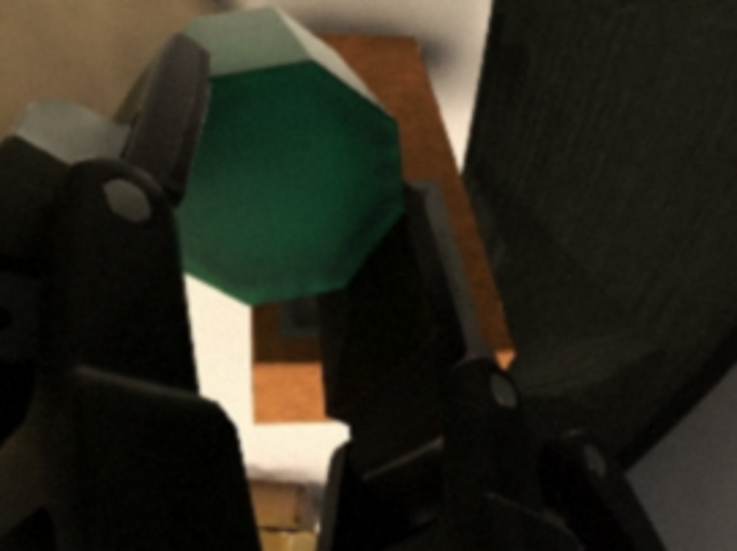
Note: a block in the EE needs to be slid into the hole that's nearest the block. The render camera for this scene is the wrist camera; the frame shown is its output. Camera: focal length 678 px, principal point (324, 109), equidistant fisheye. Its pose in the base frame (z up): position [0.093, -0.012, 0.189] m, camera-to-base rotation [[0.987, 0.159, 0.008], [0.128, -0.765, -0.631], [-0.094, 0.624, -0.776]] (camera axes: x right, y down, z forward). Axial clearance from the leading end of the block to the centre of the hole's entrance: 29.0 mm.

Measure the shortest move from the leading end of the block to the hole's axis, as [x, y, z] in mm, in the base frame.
[19.4, 0.8, -22.8]

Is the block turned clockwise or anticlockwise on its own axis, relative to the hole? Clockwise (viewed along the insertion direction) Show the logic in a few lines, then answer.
Across its leading end, its midline runs from (228, 244) to (327, 225)
Matched to the hole, that would run from (228, 241) to (328, 229)
So it's rolled about 7° anticlockwise
So: Anticlockwise

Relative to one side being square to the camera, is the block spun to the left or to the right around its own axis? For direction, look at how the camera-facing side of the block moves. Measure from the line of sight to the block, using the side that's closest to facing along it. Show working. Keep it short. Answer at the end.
Across its leading end, its midline runs from (228, 244) to (327, 225)
Square to the camera, that would run from (228, 242) to (328, 227)
So it's rolled about 4° to the right
So: Right

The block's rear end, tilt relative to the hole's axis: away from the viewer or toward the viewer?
Away

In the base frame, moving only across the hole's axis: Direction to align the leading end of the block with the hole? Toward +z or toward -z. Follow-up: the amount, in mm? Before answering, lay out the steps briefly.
Move to the right ≈ 18.9 mm, along [1.00, 0.04, 0.02]
Move away from the viewer ≈ 23.2 mm, along [0.02, 0.00, -1.00]
z: 18.9 × 0.02 + 23.2 × -1.0 = -22.8 mm
So: -z, 22.8 mm

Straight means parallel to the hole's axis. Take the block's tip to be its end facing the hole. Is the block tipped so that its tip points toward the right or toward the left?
Its tip points toward the right.

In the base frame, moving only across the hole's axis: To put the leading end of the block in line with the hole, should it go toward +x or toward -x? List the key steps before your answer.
Move to the right ≈ 18.9 mm, along [1.00, 0.04, 0.02]
Move away from the viewer ≈ 23.2 mm, along [0.02, 0.00, -1.00]
x: 18.9 × 1.0 + 23.2 × 0.02 = 19.4 mm
So: +x

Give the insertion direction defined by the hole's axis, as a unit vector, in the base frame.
[0.04, -1.00, 0.00]

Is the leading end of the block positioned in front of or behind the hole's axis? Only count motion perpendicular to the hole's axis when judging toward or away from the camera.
In front

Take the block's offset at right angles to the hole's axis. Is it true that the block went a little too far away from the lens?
No

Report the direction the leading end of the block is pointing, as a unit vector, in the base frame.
[0.25, -0.93, 0.29]
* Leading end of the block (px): (278, 235)
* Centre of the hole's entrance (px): (369, 251)
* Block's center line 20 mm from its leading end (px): (263, 134)
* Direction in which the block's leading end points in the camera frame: [0.10, 0.93, 0.36]
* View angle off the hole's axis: 40 deg
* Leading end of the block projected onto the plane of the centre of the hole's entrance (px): (273, 321)
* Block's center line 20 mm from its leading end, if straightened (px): (283, 155)
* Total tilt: 21 deg
